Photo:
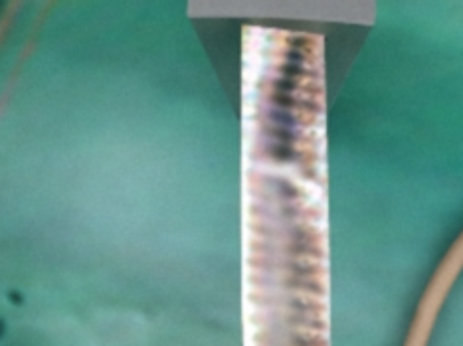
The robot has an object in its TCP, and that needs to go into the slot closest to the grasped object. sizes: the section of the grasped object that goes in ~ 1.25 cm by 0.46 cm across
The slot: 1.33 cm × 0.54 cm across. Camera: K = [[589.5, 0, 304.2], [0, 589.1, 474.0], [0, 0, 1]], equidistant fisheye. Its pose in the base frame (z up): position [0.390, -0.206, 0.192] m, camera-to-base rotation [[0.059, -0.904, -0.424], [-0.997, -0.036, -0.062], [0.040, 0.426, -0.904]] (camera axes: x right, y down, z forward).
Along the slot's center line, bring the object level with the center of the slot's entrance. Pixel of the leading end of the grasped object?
(282, 25)
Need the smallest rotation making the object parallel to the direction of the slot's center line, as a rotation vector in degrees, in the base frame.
[0, -6, -3]
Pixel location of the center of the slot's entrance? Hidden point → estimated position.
(284, 39)
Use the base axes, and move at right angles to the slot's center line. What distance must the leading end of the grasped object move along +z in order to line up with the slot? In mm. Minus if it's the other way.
-8
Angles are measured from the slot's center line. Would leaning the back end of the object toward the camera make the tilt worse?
Yes
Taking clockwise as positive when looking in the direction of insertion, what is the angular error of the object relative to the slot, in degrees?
4.8°
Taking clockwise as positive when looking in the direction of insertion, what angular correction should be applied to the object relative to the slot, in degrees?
-4.8°
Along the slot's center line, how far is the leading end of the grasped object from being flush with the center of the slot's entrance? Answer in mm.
1 mm
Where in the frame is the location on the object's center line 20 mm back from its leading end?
(281, 151)
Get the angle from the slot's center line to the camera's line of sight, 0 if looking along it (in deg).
72.9
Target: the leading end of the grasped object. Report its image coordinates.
(281, 30)
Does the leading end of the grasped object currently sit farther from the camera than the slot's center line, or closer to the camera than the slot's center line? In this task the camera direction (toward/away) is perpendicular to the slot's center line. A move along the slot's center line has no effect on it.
closer
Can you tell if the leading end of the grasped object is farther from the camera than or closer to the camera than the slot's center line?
closer
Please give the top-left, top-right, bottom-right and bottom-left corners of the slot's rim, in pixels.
(242, 33), (327, 37), (324, 46), (244, 42)
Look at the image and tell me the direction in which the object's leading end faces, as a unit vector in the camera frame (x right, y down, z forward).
[0.00, -0.94, -0.34]
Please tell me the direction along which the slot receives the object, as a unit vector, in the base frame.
[1.00, 0.00, 0.00]
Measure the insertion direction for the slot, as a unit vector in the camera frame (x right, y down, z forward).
[0.06, -0.90, -0.42]
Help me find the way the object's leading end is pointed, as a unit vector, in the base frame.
[0.99, 0.06, -0.10]
